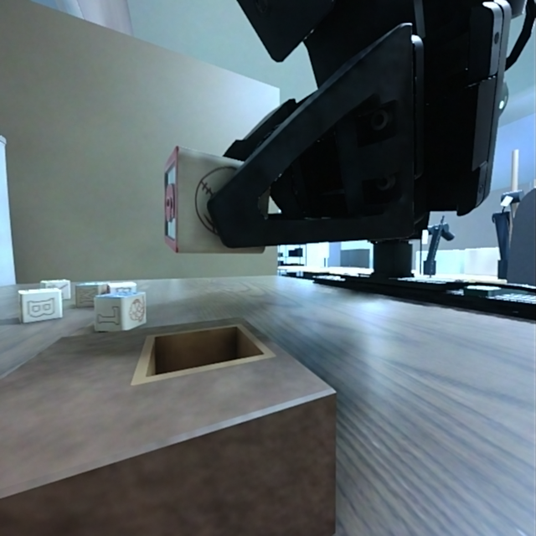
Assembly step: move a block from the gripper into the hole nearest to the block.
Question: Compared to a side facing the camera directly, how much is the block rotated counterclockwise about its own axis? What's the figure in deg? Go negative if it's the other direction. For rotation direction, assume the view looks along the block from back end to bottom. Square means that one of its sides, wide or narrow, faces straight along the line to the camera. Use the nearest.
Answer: 17.2
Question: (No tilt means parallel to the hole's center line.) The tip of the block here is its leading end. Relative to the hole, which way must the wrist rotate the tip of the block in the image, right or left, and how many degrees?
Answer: Right, 2.5 degrees
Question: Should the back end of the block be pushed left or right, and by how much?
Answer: Left, 2.5°
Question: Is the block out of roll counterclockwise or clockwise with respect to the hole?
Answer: counterclockwise
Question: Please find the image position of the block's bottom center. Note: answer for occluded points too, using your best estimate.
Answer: [212, 249]
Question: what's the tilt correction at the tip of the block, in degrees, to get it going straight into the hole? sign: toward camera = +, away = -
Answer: +10.2°
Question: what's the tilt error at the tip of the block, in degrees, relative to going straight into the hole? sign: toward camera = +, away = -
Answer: -10.2°
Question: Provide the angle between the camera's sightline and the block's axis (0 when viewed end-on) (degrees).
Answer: 83.1
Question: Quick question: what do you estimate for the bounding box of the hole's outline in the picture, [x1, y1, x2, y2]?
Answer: [145, 326, 264, 377]
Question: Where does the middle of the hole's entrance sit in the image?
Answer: [203, 344]
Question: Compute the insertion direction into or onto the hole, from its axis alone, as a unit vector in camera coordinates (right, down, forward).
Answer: [0.00, 1.00, 0.03]
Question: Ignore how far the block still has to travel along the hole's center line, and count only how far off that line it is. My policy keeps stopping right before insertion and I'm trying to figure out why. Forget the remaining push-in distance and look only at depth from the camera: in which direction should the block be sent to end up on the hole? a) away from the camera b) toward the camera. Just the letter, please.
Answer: b
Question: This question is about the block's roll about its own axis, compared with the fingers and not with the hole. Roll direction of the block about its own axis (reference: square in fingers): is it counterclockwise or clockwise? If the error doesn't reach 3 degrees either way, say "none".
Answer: none
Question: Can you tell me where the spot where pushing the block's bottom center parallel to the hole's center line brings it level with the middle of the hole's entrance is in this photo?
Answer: [213, 334]
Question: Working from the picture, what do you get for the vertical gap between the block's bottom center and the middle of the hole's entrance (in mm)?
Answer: 33.2
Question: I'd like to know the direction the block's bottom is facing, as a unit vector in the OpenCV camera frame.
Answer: [-0.09, 0.98, 0.19]
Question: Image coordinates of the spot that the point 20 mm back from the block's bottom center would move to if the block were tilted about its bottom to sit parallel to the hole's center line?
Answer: [211, 196]
